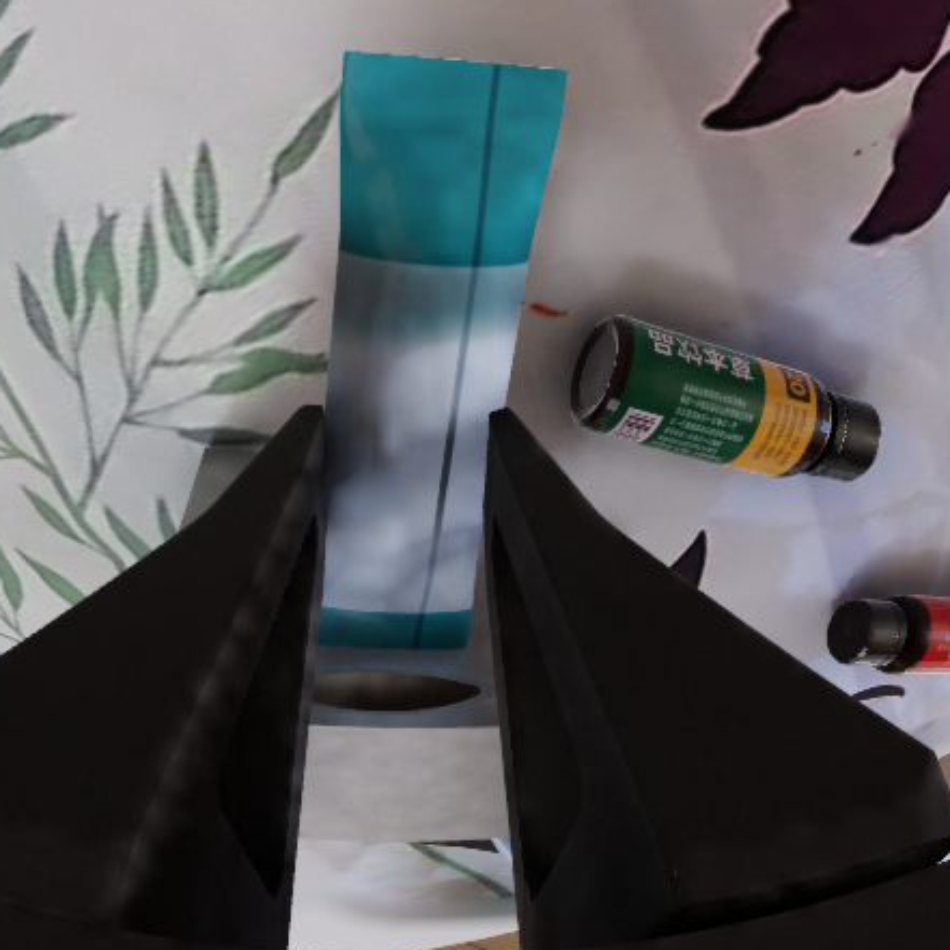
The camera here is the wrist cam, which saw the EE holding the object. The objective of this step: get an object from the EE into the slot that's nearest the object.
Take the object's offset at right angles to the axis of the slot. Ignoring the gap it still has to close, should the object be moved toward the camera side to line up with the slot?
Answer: Yes
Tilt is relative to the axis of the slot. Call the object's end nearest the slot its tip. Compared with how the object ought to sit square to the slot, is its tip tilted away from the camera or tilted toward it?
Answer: Away from the camera
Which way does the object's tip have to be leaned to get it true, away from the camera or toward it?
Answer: Toward
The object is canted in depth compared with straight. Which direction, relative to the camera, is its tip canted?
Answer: Away from the camera
